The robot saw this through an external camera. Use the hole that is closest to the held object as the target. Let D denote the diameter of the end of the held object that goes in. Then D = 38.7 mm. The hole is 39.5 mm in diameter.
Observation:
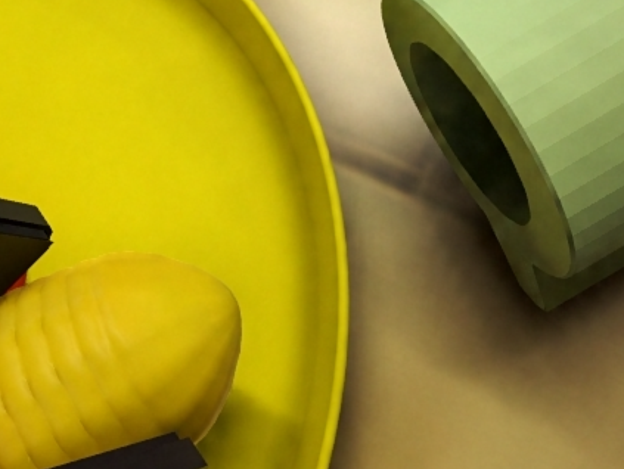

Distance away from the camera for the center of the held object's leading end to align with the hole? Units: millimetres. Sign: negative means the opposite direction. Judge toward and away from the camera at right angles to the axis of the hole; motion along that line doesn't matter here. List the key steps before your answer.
Leading end at [234, 298], hole at [465, 133]
Gap along the axis ≈ 51.4 mm
Pushed straight in, it lands at [486, 149]
Its miss has a component of 9.1 px towards the camera
Scale that way ≈ 1.27 px/mm
Offset = 9.1 / 1.27 = 7.2 mm
Final answer: 7.2

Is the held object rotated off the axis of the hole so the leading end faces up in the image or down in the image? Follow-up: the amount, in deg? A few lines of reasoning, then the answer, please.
Leading end at [234, 298]
30 mm back along its center line: [81, 385]
If it were straight, that would be at [85, 385]
The difference has a component of 1.6 px up in the image
At about 5.85 px/mm, that's 1.6 / 5.85 = 0.3 mm
Its rear end leans asin(0.3 / 30) = 1° that way, so its leading end points down in the image
Final answer: 1° down

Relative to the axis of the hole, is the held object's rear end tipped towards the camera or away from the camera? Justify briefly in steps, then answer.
Leading end at [234, 298]
30 mm back along its center line: [81, 385]
If it were straight, that would be at [85, 385]
The difference has a component of 3.5 px towards the camera
At about 2.33 px/mm, that's 3.5 / 2.33 = 1.5 mm
Its rear end leans asin(1.5 / 30) = 3° that way, so its leading end points away from the camera
Final answer: towards

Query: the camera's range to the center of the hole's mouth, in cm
13.9 cm

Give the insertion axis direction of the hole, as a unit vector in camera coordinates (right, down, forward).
[0.86, -0.50, 0.01]
